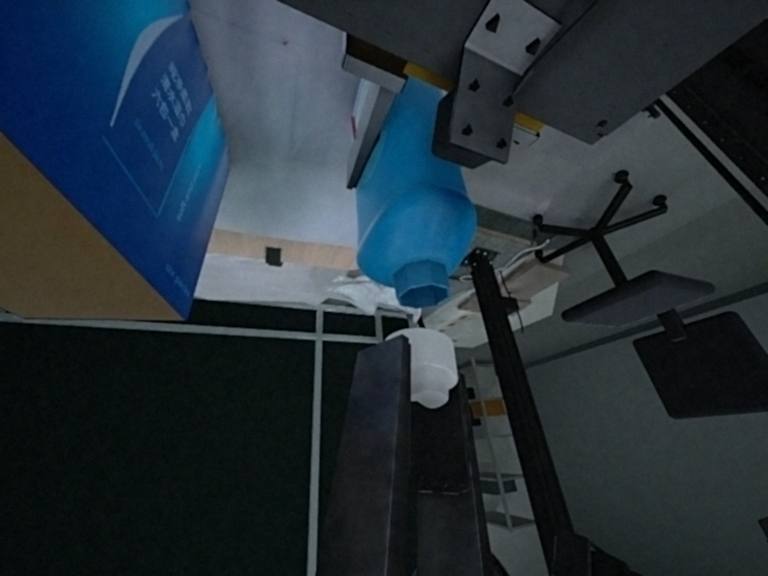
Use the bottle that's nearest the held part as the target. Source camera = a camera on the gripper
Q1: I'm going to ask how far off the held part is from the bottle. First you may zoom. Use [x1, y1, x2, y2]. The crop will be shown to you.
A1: [300, 230, 500, 430]
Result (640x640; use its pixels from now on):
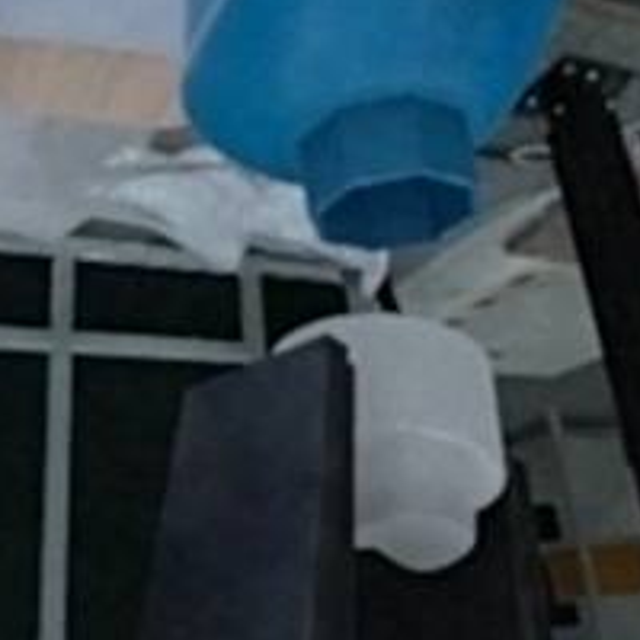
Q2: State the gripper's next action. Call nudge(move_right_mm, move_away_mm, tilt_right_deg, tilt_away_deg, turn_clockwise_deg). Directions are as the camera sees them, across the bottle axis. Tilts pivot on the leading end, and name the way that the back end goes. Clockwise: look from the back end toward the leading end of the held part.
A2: nudge(5.9, -7.8, 6, 13, 0)
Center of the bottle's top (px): [396, 214]
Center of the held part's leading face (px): [378, 374]
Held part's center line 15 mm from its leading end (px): [379, 475]
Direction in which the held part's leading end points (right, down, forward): [0.07, -0.76, 0.65]
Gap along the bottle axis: 20.9 mm
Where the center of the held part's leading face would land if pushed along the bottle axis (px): [360, 242]
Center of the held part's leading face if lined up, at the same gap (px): [418, 352]
